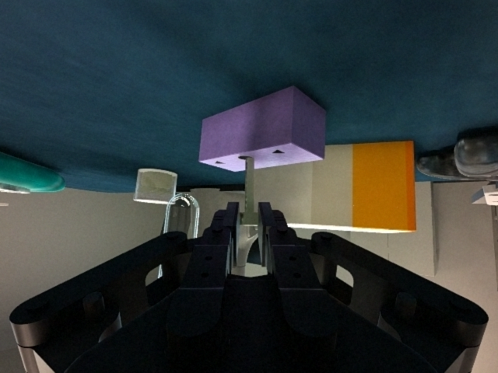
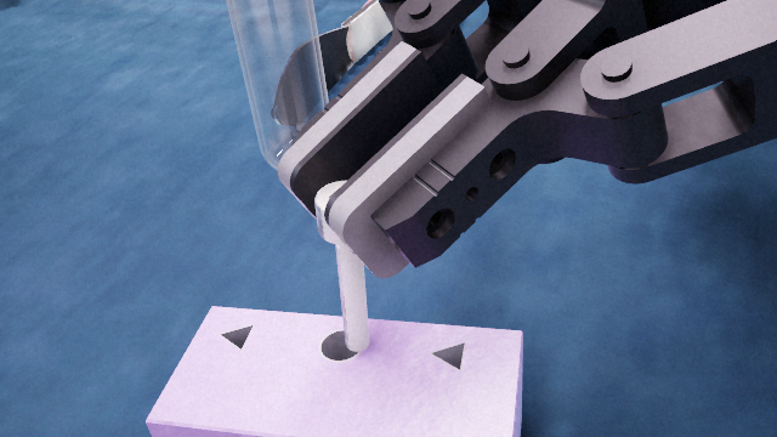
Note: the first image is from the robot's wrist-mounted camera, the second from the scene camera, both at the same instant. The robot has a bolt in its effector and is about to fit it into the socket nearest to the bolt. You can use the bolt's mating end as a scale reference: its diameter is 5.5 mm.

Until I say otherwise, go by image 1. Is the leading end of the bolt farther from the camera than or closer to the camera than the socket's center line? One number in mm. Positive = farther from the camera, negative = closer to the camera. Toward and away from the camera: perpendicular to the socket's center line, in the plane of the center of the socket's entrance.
-3
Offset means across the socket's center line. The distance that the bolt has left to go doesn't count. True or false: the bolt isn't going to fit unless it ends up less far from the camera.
False
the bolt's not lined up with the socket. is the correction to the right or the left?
to the left
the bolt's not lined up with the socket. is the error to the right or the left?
to the right
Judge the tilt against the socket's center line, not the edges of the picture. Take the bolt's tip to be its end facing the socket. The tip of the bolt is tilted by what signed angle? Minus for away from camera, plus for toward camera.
-2.0°
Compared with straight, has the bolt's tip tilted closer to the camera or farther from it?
Farther from the camera.
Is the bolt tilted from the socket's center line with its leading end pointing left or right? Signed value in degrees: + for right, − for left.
-3.1
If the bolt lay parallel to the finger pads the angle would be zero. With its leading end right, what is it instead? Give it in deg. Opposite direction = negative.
+0.4
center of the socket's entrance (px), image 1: (245, 157)
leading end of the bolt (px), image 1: (249, 158)
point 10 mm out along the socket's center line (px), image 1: (244, 173)
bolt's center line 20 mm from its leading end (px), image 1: (249, 189)
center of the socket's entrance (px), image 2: (341, 345)
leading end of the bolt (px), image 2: (357, 343)
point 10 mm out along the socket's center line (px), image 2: (335, 313)
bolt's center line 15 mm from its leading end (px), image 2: (353, 296)
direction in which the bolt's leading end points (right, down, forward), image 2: [0.04, 0.79, 0.61]
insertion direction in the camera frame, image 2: [0.10, 0.81, 0.58]
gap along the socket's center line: 1 mm
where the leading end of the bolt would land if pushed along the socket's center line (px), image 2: (358, 346)
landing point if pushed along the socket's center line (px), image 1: (249, 157)
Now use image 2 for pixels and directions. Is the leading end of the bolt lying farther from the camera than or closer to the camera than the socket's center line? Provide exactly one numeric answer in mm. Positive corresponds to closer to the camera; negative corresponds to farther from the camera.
+1
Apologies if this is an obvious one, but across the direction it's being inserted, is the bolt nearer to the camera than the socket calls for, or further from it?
nearer
